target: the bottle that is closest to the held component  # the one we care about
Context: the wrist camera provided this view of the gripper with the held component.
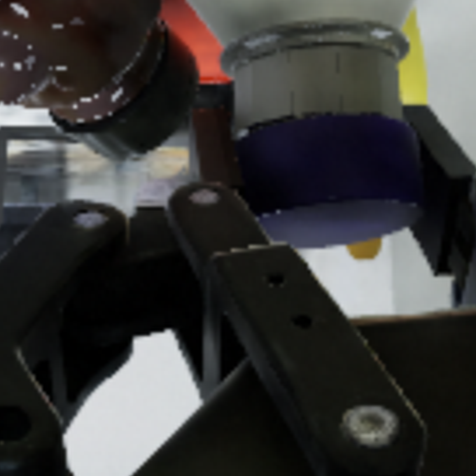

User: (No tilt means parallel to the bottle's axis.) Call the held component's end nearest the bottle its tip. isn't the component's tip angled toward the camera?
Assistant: no
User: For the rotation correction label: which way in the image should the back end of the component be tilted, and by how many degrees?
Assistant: Left, 2°
